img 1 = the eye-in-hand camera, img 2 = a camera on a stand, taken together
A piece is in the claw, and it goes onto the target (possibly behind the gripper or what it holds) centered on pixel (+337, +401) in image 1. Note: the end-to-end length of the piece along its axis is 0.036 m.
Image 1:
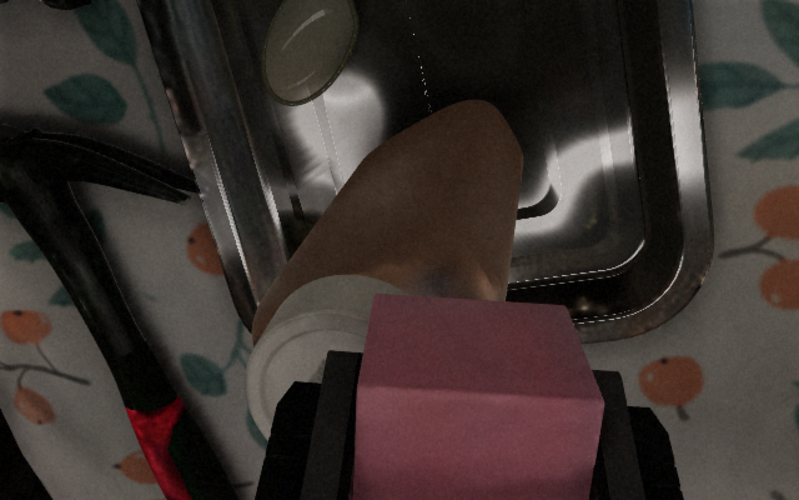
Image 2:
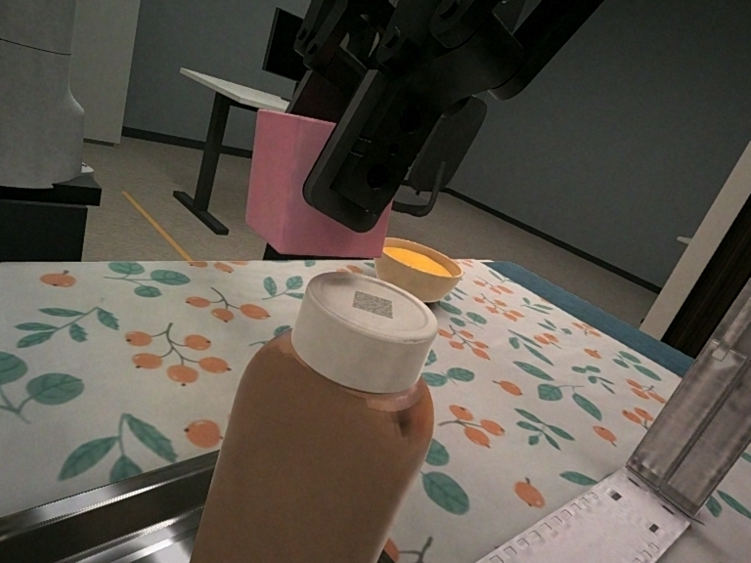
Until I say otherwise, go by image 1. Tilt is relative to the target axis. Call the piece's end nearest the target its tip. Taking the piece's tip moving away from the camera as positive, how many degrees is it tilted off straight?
6°
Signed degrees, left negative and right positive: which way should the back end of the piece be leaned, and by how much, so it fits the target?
-6°
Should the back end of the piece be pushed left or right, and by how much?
Left, 6°
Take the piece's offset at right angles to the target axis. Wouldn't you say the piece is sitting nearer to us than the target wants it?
Yes
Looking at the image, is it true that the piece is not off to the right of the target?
No
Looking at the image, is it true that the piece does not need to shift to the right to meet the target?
Yes
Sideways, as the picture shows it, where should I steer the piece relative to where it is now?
Further left
